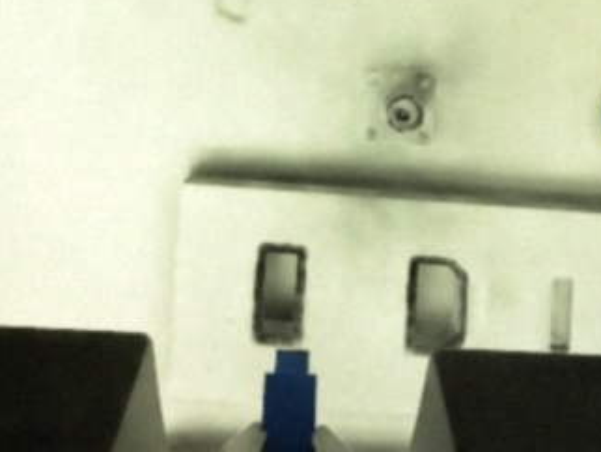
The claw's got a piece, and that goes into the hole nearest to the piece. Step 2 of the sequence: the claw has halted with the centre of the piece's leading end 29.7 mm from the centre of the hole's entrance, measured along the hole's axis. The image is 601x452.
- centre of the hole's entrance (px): (279, 294)
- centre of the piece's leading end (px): (292, 394)
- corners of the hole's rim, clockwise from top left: (265, 251), (298, 254), (292, 337), (260, 335)
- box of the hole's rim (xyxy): [260, 251, 298, 337]
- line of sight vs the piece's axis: 31°
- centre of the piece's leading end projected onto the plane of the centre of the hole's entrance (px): (295, 336)
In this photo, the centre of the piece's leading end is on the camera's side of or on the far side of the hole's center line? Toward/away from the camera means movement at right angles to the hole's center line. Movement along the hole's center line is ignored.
far side
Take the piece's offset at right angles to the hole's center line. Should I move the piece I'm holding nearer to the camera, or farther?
I should move it nearer.
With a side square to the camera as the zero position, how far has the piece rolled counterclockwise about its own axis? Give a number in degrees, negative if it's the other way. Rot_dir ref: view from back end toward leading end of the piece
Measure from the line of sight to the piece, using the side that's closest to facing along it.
3
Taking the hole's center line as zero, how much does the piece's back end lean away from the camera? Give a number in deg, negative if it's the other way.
7
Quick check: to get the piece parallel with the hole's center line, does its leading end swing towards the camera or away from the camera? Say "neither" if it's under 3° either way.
away
